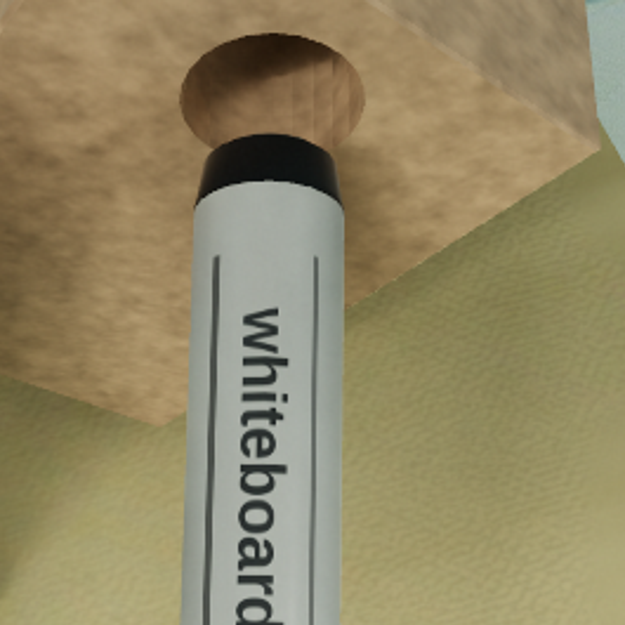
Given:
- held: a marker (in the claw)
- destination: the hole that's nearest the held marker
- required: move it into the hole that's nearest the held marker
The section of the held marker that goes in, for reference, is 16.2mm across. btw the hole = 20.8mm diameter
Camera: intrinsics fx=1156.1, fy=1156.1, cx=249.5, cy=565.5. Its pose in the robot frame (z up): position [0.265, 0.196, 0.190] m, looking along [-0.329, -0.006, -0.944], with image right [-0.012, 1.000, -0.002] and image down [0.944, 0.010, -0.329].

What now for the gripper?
Swing the marker's back end 9 deg towards the camera, pivoting on its leading end. Move the marker 1.8 mm away from the camera. Then slide it straight in.

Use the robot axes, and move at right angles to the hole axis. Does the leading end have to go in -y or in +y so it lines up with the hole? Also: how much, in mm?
+y, 0.2 mm

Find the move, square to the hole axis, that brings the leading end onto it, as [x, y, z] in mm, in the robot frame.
[0.0, 0.2, -1.8]

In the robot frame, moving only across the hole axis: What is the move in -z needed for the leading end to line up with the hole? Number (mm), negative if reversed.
1.8

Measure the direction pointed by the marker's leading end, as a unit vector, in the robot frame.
[-0.99, 0.01, 0.16]

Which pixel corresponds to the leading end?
(270, 162)

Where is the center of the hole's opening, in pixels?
(272, 103)

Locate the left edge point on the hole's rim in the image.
(179, 103)

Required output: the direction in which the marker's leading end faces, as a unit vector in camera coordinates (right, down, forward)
[0.02, -0.98, 0.18]

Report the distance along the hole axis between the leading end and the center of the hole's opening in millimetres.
9.4 mm

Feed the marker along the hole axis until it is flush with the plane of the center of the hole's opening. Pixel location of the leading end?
(270, 92)

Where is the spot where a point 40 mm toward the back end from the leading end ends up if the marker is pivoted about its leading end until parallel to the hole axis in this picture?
(267, 503)

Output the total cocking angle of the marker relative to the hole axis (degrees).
9 deg
